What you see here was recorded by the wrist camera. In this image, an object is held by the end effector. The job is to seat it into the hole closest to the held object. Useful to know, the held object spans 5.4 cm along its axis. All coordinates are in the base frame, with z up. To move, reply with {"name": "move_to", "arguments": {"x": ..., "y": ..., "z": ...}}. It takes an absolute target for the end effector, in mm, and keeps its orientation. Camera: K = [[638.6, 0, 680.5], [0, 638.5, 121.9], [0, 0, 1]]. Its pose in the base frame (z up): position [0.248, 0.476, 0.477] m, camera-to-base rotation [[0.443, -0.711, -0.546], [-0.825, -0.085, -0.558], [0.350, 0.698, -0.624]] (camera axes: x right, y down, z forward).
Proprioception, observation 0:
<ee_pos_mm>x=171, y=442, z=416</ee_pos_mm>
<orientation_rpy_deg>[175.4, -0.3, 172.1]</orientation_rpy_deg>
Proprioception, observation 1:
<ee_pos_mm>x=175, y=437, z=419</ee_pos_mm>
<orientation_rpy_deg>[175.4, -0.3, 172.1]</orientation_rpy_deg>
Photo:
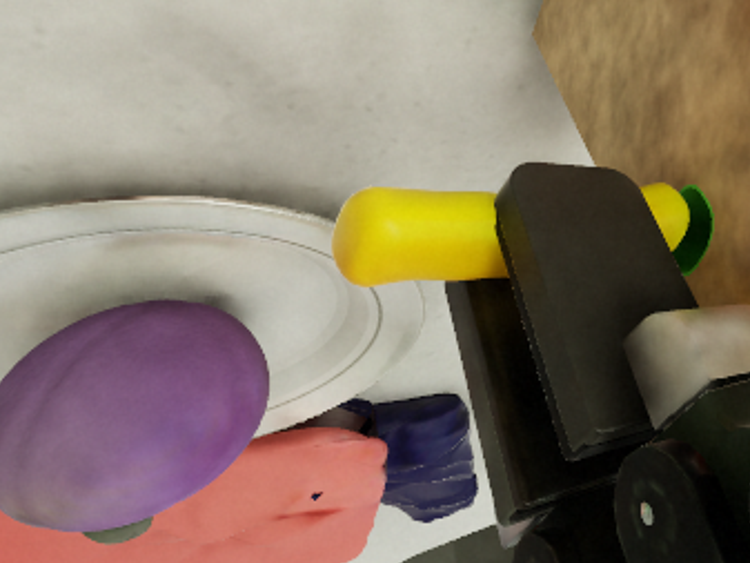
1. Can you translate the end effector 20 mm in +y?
{"name": "move_to", "arguments": {"x": 175, "y": 457, "z": 419}}

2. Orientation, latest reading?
[175.4, -0.3, 172.1]

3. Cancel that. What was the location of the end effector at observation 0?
x=171, y=442, z=416
